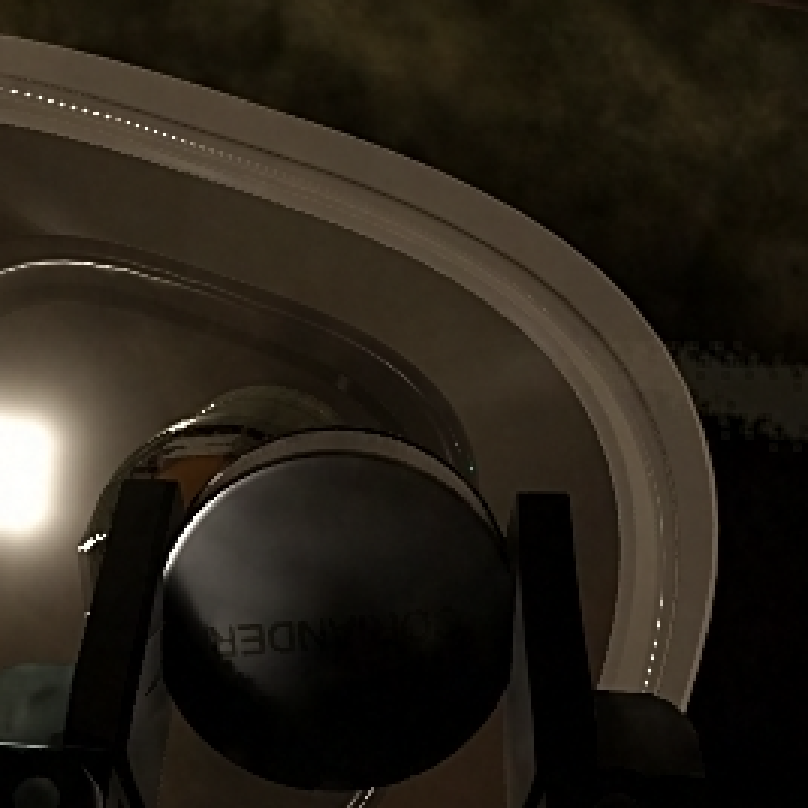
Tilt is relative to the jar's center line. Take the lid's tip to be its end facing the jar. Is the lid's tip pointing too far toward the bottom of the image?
No
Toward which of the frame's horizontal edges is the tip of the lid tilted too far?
Toward the top edge
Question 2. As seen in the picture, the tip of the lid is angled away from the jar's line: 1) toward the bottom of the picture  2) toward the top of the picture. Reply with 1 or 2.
2
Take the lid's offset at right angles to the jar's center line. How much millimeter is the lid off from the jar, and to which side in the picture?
18 mm to the right
